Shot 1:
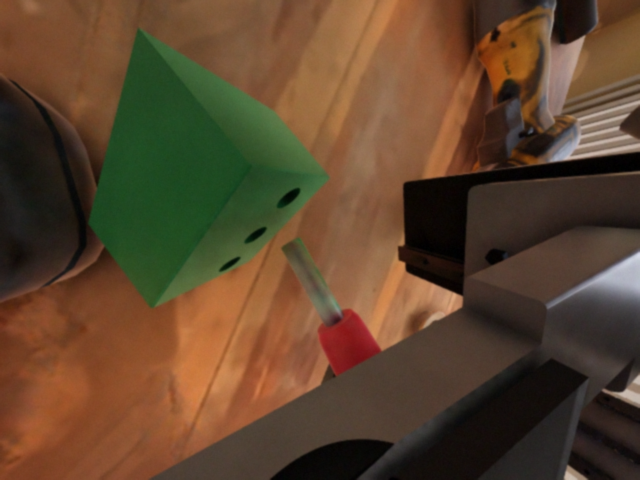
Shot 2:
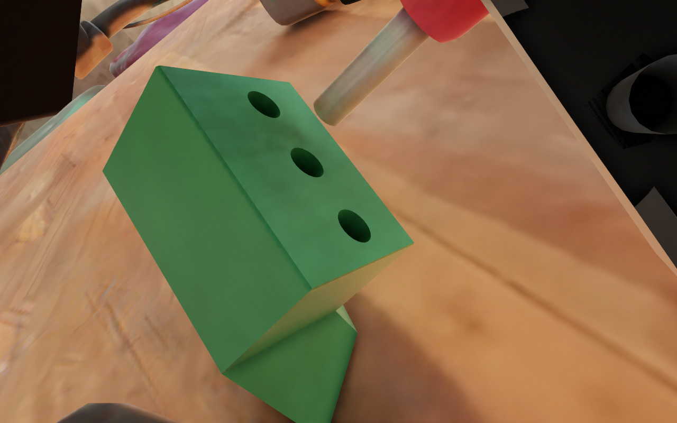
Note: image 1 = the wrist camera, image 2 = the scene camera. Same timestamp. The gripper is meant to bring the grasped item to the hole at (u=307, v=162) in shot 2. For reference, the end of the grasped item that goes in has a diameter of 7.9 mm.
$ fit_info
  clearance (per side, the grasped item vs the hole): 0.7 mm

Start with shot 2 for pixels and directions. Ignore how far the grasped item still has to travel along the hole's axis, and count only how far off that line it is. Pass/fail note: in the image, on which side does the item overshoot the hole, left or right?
Left

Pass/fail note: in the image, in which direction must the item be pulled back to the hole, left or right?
Right

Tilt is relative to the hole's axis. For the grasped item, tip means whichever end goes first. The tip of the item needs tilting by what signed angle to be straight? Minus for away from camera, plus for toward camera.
+8°

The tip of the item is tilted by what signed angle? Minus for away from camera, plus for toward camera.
-8°

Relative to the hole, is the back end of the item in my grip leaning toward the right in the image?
Yes

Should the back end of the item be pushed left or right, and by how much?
Left, 5°

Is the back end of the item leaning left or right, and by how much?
Right, 5°

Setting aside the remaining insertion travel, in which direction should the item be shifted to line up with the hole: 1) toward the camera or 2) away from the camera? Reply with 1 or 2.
1
